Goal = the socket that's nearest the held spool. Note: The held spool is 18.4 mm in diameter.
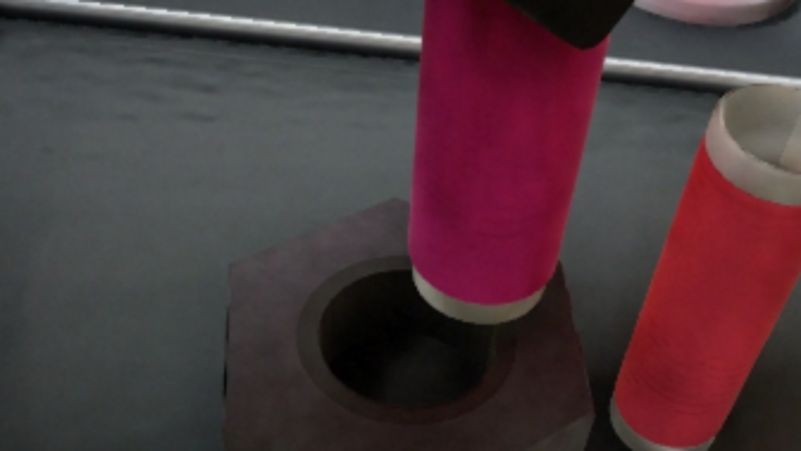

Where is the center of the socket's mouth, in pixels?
x=408, y=334

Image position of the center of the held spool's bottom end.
x=479, y=275

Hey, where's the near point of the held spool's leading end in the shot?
x=474, y=326

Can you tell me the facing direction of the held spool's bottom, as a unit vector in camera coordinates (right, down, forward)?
[-0.15, 0.61, 0.77]

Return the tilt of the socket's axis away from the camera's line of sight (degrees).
40

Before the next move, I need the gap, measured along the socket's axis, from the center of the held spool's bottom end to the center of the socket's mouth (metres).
0.001

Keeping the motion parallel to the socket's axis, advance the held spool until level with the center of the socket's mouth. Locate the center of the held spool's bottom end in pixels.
x=478, y=280

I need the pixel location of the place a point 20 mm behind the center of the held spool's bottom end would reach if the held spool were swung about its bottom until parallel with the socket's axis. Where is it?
x=498, y=153

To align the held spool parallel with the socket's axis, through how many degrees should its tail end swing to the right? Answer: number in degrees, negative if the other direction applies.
0

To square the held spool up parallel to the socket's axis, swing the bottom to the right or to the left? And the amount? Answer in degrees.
0 deg

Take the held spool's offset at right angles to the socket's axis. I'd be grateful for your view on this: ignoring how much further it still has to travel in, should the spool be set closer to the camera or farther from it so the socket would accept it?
closer

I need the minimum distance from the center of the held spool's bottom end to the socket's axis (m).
0.013
